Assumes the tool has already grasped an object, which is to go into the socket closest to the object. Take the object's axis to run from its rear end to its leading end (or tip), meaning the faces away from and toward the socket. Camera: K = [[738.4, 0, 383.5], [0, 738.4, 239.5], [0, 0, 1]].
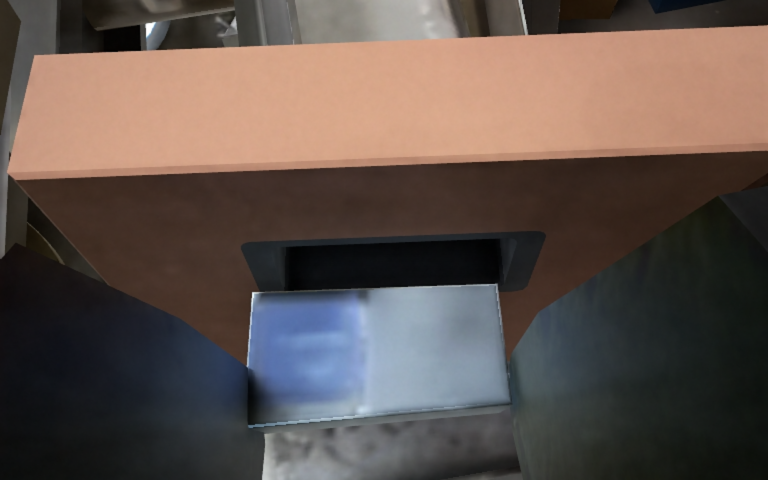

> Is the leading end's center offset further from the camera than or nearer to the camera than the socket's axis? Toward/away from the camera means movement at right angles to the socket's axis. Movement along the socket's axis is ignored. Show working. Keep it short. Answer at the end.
Leading end at (376, 298), socket at (393, 268)
Gap along the axis ≈ 6.1 mm
Pushed straight in, it lands at (374, 254)
Its miss has a component of 14.8 px nearer to the camera
Scale that way ≈ 3.26 px/mm
Offset = 14.8 / 3.26 = 4.5 mm
Answer: nearer
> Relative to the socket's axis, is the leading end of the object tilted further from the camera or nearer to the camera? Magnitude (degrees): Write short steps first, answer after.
If it were straight, the object would be seen about 68° from end-on
It's seen about 77° from end-on
Its rear end leans 77 - 68 = 9° further from the camera, so its leading end points nearer to the camera
Answer: nearer, 9 degrees
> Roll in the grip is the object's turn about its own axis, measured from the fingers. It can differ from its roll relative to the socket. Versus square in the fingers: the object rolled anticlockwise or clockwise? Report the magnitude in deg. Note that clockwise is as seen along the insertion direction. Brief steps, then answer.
Across its leading end, its midline runs from (260, 302) to (492, 294)
Square in the fingers, that would run from (260, 303) to (492, 294)
So it's rolled about 0°
Answer: 0 degrees
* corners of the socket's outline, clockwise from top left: (267, 247), (518, 237), (503, 287), (285, 295)
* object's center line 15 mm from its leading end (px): (379, 423)
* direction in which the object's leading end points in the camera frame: [-0.03, -0.95, 0.30]
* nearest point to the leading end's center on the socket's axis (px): (395, 311)
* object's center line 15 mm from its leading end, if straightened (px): (379, 420)
